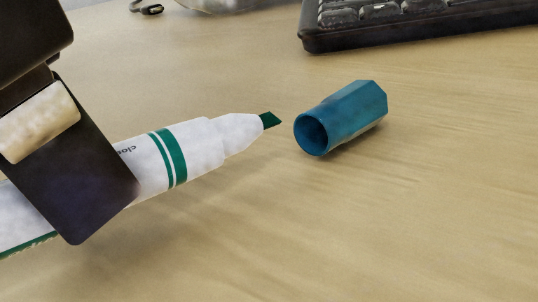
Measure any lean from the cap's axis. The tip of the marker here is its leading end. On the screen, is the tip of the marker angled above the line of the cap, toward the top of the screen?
No

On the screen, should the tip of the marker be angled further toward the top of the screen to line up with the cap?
Yes

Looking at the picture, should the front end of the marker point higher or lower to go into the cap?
higher

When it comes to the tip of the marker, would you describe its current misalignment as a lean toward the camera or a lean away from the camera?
Toward

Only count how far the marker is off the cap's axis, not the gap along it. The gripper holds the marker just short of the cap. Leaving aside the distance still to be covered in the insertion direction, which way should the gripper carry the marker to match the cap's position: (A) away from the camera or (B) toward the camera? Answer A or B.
B

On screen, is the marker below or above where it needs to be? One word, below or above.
above

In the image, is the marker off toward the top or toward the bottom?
Top
